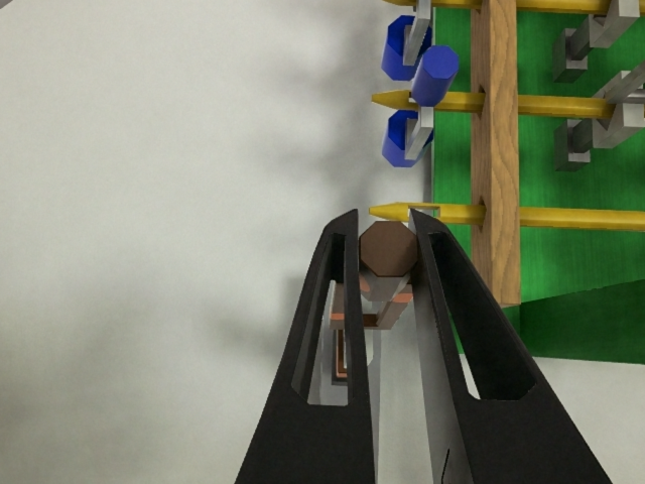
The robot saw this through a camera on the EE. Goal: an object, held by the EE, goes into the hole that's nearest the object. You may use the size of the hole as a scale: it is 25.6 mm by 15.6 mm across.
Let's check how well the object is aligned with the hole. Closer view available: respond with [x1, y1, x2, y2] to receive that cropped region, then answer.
[270, 280, 390, 400]
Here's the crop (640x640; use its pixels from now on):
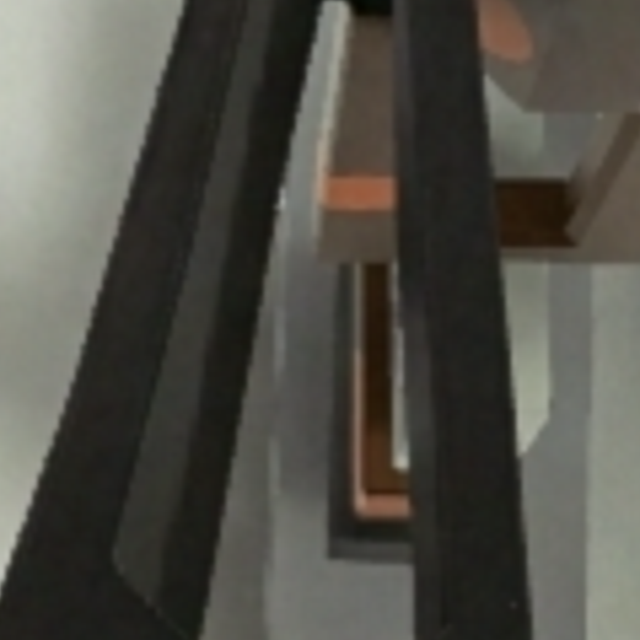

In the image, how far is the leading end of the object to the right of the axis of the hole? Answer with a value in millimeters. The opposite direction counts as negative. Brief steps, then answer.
Leading end at (417, 387), hole at (427, 404)
Gap along the axis ≈ 13.9 mm
Pushed straight in, it lands at (408, 384)
Its miss has a component of 18.7 px to the left
Scale that way ≈ 12.19 px/mm
Offset = 18.7 / 12.19 = 1.5 mm
Answer: -1.5

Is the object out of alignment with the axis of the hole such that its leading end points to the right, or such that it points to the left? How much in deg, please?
1° left

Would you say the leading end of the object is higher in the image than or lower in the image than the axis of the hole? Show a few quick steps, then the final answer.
Leading end at (417, 387), hole at (427, 404)
Gap along the axis ≈ 13.9 mm
Pushed straight in, it lands at (408, 384)
Its miss has a component of 19.5 px toward the top of the picture
Scale that way ≈ 12.42 px/mm
Offset = 19.5 / 12.42 = 1.6 mm
Answer: Higher

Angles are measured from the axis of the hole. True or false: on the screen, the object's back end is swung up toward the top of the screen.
True

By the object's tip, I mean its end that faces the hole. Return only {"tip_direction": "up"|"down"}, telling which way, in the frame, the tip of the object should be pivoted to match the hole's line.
{"tip_direction": "up"}
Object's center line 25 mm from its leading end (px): (439, 331)
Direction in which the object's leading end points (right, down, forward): [-0.02, 0.34, 0.94]
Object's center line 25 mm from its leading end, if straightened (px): (437, 394)
